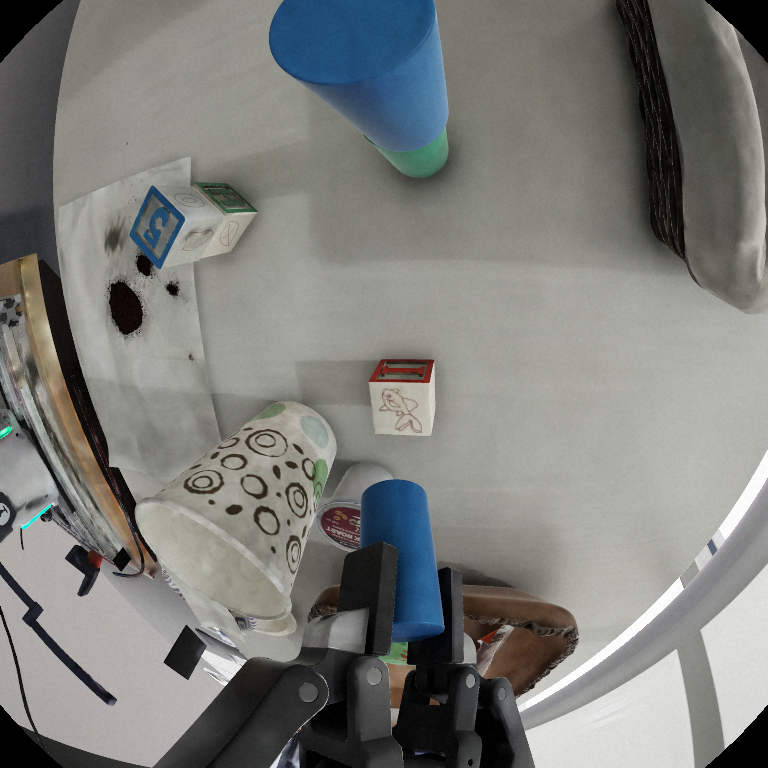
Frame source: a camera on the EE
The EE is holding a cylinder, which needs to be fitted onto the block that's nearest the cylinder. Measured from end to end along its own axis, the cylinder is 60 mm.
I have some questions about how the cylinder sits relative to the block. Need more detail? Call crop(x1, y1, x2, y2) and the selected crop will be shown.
crop(240, 240, 640, 640)
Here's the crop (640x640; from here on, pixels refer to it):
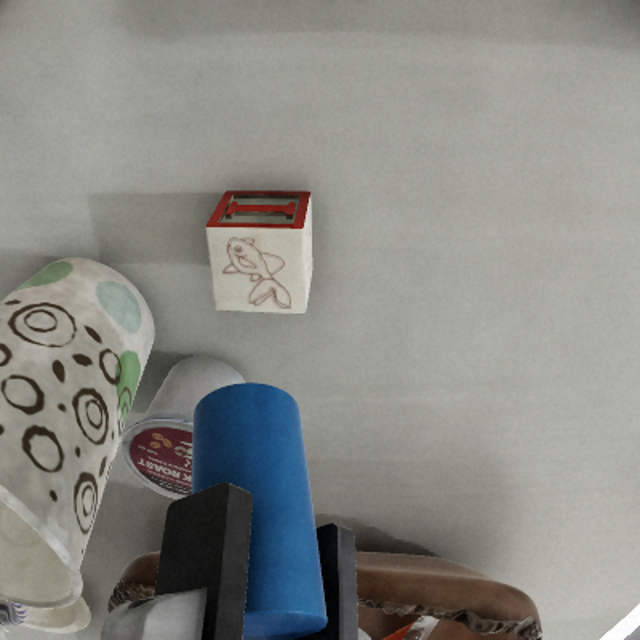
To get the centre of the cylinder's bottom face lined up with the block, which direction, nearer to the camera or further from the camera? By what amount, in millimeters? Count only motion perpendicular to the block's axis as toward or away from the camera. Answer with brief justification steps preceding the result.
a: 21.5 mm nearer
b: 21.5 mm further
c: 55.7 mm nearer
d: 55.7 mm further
Leading end at [246, 415], block at [256, 271]
Gap along the axis ≈ 38.8 mm
Pushed straight on, it lands at [267, 332]
Its miss has a component of 55.6 px further from the camera
Scale that way ≈ 2.59 px/mm
Offset = 55.6 / 2.59 = 21.5 mm
So: a
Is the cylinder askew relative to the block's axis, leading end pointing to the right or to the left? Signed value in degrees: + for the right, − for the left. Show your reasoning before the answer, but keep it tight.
Leading end at [246, 415]
50 mm back along its center line: [255, 589]
If it were straight, that would be at [203, 573]
The difference has a component of 56.3 px to the right
At about 4.64 px/mm, that's 56.3 / 4.64 = 12.1 mm
Its tail end leans asin(12.1 / 50) = 14° that way, so its leading end points to the left
So: -14
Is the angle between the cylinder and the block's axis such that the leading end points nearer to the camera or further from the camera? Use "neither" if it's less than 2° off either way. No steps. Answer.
nearer
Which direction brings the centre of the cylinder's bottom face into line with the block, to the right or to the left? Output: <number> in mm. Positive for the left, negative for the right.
8.6
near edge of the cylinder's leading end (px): [258, 382]
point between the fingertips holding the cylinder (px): [265, 517]
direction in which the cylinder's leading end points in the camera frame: [-0.02, -0.56, 0.83]
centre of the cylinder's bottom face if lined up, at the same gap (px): [231, 349]
